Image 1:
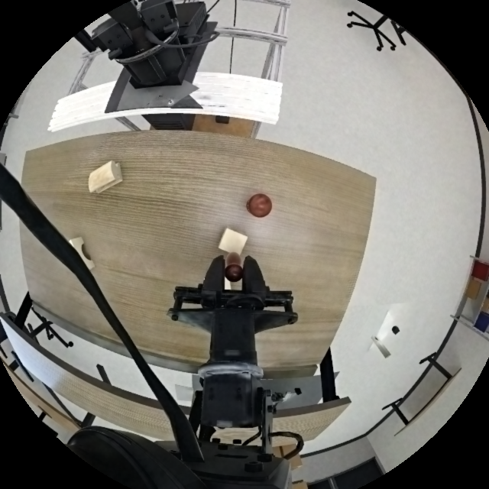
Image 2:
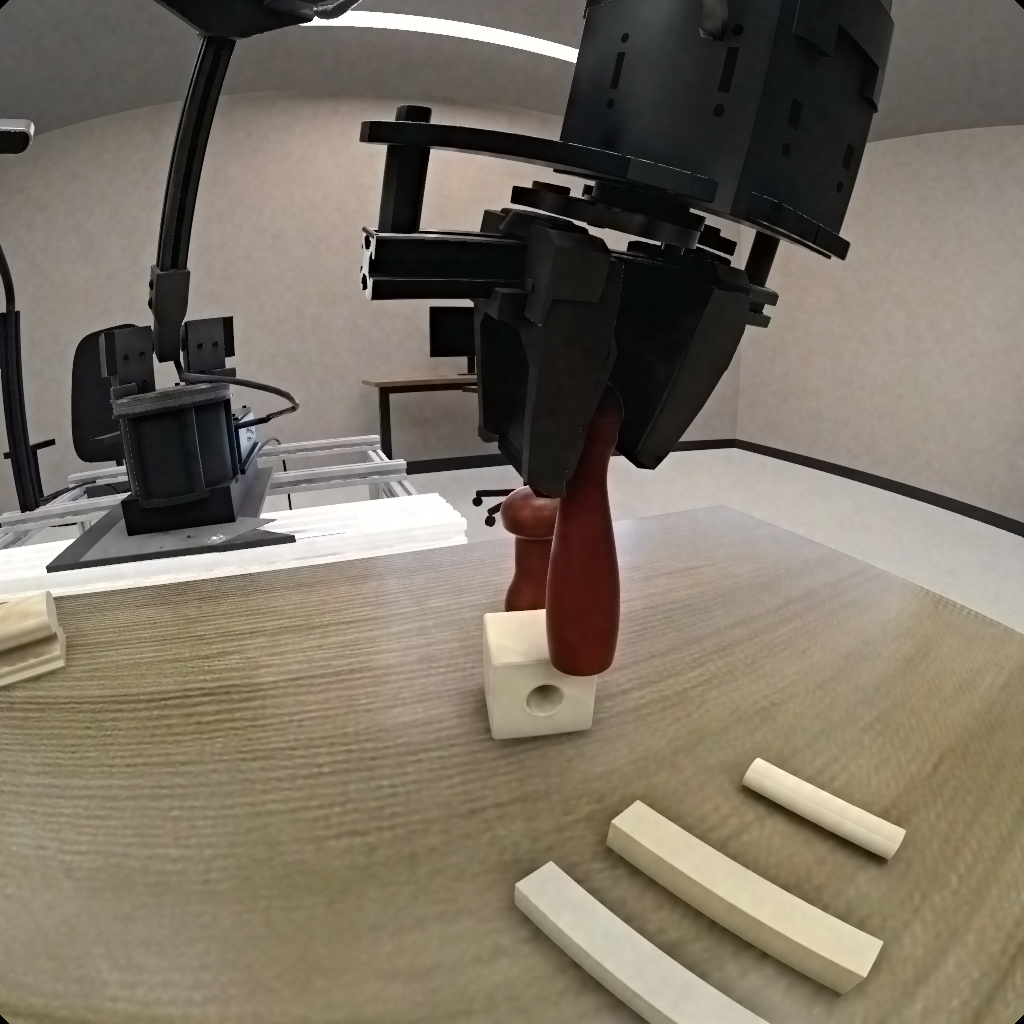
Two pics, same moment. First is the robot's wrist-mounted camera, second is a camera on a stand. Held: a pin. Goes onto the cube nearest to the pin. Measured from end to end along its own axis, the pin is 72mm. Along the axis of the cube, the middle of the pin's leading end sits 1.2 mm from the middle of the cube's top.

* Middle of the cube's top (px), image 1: [233, 242]
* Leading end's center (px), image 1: [233, 258]
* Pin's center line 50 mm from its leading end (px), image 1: [233, 268]
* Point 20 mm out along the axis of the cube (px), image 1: [233, 245]
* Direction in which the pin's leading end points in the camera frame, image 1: [-0.06, -0.15, 0.99]
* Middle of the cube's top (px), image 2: [537, 631]
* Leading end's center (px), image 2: [581, 660]
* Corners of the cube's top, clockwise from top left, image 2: [482, 612], [574, 605], [600, 652], [492, 663]
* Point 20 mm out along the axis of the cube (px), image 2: [538, 569]
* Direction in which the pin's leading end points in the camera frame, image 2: [0.04, 0.96, 0.27]
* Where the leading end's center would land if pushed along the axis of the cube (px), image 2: [581, 663]
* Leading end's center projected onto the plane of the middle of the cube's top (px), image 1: [233, 257]
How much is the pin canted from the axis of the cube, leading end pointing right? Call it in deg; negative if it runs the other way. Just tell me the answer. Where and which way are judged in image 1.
1
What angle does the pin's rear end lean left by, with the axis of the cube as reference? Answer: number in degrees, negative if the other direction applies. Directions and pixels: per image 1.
1
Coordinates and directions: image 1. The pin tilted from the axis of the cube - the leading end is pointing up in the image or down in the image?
Down
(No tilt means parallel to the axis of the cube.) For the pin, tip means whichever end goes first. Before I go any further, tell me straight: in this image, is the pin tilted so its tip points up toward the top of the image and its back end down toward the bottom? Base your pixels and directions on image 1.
No
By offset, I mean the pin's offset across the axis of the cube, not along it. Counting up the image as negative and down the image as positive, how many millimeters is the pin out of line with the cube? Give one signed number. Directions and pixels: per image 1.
+20.2 mm
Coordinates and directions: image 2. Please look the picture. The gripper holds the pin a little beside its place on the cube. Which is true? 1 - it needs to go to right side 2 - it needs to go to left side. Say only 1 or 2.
2
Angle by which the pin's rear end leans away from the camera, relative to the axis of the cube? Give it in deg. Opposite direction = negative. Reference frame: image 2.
2
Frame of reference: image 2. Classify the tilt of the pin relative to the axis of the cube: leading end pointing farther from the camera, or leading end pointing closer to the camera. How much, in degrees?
Closer, 2°
